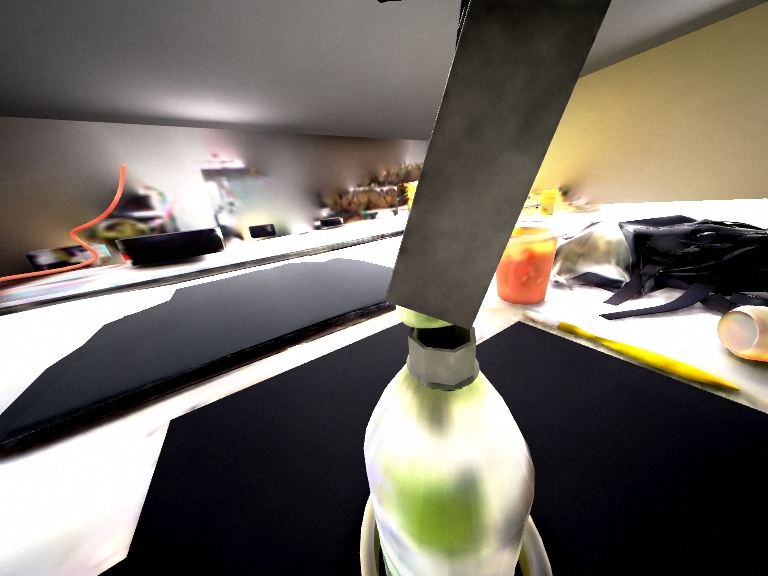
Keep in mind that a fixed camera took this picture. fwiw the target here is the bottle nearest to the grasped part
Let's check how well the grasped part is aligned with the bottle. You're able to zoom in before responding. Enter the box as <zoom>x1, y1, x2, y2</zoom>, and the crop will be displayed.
<zoom>360, 270, 490, 400</zoom>
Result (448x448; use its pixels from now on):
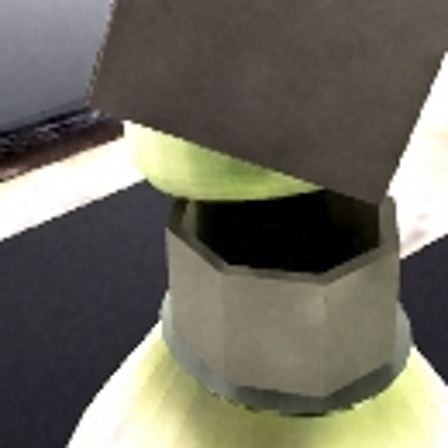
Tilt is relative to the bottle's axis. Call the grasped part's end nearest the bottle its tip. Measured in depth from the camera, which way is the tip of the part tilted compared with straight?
Toward the camera
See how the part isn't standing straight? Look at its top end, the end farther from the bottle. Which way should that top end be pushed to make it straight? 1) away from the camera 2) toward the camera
2
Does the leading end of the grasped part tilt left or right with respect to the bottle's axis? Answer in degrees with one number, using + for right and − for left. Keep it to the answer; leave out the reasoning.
9.9
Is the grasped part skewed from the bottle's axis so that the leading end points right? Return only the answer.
yes
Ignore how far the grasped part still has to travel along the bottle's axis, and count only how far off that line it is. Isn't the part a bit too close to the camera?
No
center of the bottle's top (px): (282, 212)
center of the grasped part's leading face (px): (273, 153)
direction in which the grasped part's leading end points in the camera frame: [0.21, 0.97, 0.13]
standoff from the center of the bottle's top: 5.2 mm
